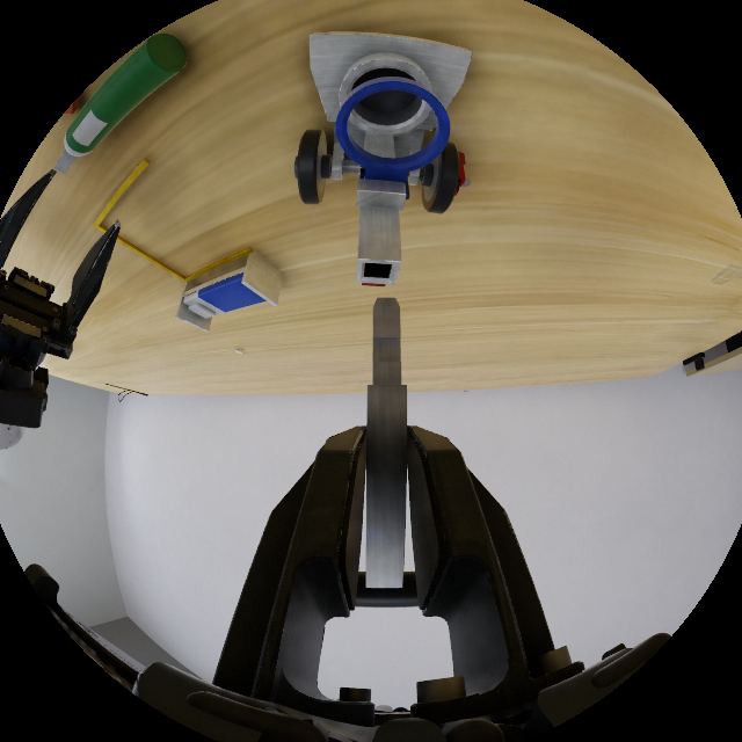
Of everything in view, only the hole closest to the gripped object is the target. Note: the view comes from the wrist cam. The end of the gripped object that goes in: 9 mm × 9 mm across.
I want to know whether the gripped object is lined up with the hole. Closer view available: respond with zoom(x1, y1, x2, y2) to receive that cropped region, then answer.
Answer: zoom(310, 220, 470, 380)
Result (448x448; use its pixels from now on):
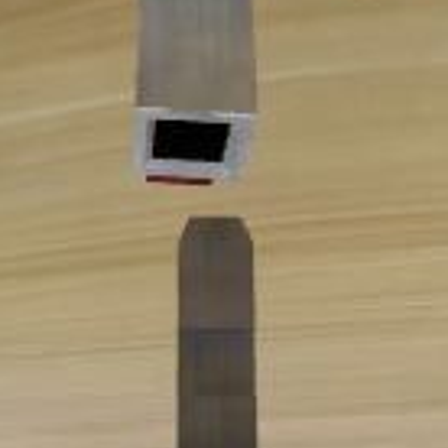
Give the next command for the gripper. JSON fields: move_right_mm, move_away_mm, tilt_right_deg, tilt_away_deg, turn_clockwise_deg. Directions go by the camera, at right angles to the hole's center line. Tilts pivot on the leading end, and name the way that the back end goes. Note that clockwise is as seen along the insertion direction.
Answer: {"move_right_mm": -3.0, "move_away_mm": -3.2, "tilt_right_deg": 0, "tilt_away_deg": -3, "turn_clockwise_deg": 7}
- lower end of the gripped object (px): (214, 225)
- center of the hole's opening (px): (190, 147)
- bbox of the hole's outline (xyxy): [147, 121, 236, 171]
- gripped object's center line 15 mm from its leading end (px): (215, 339)
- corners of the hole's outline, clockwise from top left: (152, 121), (236, 126), (224, 171), (147, 166)
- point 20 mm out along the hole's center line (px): (189, 288)
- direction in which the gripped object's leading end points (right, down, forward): [0.01, -0.98, 0.20]
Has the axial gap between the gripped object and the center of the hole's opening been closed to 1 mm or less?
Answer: no
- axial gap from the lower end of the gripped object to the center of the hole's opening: 10 mm
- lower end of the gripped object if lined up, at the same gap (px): (189, 213)
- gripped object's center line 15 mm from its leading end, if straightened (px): (214, 337)
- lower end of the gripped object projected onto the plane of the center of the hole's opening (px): (213, 160)
